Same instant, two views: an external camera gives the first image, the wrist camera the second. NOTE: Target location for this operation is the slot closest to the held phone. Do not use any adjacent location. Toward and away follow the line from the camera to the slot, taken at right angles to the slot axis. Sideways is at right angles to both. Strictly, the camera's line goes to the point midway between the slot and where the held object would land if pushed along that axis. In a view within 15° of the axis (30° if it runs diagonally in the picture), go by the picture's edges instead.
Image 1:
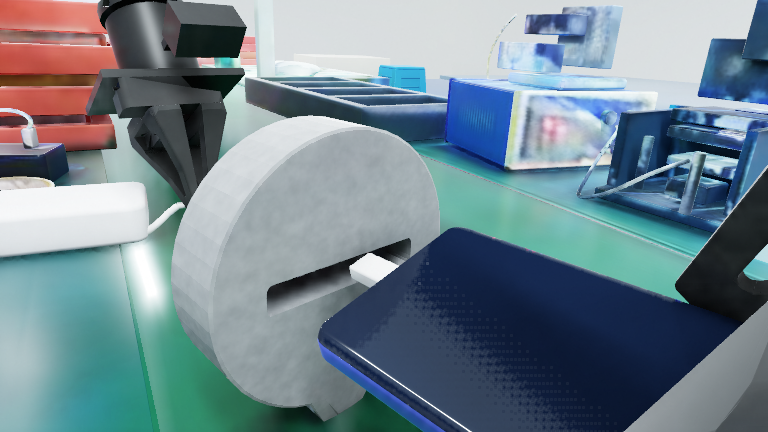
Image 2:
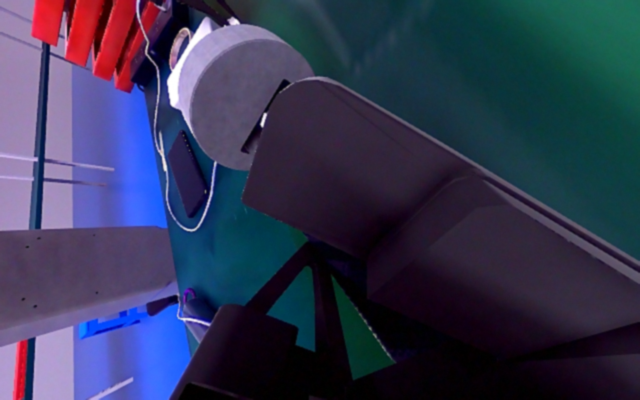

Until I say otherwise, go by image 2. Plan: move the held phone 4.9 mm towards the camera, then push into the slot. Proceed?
No. That move goes the wrong way. Turn the held phone 15° clockwise, as seen from its tail end. Move the held phone 4.9 mm away from the camera. Then slide it straight in.
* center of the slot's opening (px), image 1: (347, 272)
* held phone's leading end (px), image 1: (360, 264)
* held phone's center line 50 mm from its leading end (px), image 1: (471, 319)
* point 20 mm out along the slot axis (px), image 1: (384, 292)
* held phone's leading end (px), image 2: (265, 119)
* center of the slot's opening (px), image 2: (265, 119)
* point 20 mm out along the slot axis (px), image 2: (277, 133)
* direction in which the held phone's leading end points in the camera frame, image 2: [-0.57, -0.70, 0.43]
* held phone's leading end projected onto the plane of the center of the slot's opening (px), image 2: (262, 115)
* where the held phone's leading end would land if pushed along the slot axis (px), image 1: (351, 260)
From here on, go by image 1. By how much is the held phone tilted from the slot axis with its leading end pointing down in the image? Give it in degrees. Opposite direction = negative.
+1
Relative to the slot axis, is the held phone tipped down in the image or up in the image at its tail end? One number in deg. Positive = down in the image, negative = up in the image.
-1
